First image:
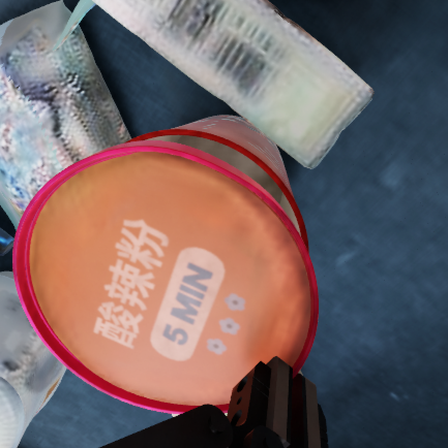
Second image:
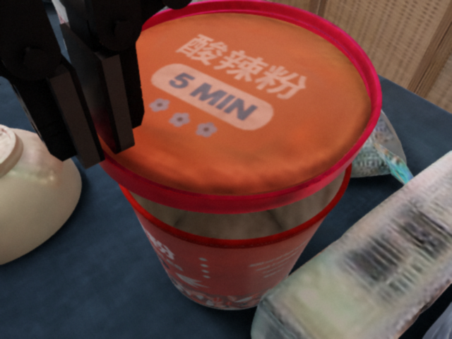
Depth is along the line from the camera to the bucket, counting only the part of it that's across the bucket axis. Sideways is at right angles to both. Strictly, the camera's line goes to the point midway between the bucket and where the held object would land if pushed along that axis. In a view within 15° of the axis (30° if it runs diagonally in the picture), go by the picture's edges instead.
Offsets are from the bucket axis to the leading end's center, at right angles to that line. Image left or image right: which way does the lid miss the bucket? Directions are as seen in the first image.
Image left
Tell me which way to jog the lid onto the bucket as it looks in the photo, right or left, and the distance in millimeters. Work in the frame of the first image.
Right, 0.9 millimeters
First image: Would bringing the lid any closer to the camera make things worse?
No
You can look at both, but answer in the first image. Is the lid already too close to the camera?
No
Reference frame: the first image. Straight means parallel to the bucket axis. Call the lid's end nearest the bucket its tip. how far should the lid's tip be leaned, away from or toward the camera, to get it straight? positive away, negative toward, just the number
-2°
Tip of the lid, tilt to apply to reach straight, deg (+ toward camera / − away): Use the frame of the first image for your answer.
2°
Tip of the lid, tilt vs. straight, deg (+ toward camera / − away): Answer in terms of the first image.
-2°
